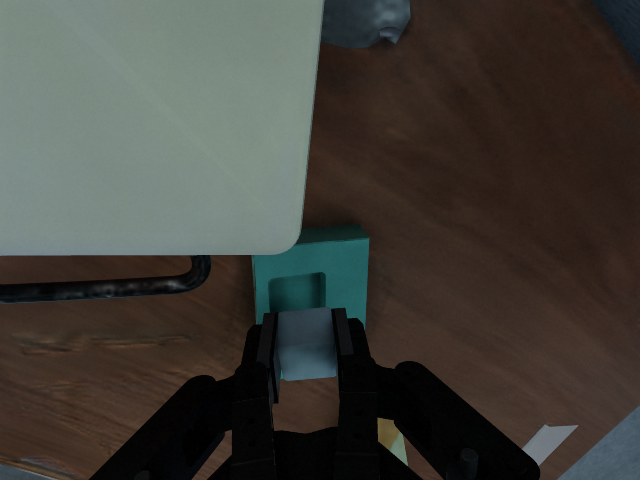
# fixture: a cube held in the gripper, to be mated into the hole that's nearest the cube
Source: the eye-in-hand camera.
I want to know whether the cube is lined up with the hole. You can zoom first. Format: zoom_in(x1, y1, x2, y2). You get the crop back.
zoom_in(210, 230, 400, 420)
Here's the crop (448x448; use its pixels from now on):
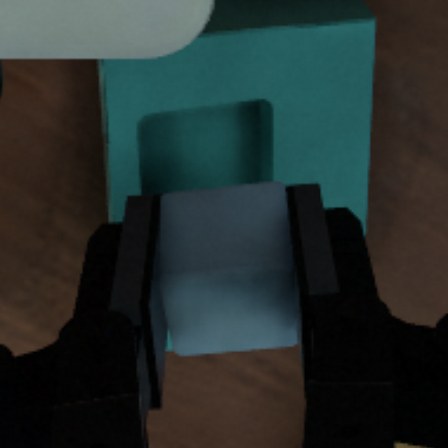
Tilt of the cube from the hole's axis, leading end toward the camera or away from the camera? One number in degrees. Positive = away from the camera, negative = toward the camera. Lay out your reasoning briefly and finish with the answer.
Leading end at (226, 225)
20 mm back along its center line: (228, 309)
If it were straight, that would be at (245, 287)
The difference has a component of 18.9 px away from the camera
At about 4.26 px/mm, that's 18.9 / 4.26 = 4.4 mm
Its rear end leans asin(4.4 / 20) = 13° that way, so its leading end points toward the camera
Final answer: -13
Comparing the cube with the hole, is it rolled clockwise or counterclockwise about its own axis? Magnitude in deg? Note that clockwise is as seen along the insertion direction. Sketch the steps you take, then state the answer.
Across its leading end, its midline runs from (164, 229) to (288, 220)
Matched to the hole, that would run from (163, 226) to (288, 224)
So it's rolled about 5° counterclockwise
Final answer: Counterclockwise, 5 degrees
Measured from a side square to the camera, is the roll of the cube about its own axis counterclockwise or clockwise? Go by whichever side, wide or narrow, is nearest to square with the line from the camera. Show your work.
Across its leading end, its midline runs from (164, 229) to (288, 220)
Square to the camera, that would run from (163, 227) to (288, 222)
So it's rolled about 4° counterclockwise
Final answer: Counterclockwise
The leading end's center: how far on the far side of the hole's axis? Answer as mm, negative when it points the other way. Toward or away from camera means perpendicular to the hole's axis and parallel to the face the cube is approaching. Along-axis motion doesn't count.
-3.0
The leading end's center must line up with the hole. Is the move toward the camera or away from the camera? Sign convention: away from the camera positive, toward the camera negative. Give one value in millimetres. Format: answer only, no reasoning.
3.0
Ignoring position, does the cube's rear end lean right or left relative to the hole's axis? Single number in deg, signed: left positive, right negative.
12
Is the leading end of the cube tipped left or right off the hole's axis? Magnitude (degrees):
Right, 12 degrees
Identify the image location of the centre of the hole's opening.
(207, 166)
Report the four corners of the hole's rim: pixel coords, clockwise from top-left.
(136, 112), (273, 98), (272, 217), (142, 233)
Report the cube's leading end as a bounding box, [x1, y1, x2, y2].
[156, 176, 291, 270]
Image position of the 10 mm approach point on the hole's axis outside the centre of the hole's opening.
(214, 191)
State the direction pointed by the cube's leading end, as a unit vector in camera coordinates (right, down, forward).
[-0.05, -0.64, 0.76]
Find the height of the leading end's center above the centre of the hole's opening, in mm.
26.9 mm
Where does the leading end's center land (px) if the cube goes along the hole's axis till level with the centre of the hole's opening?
(204, 155)
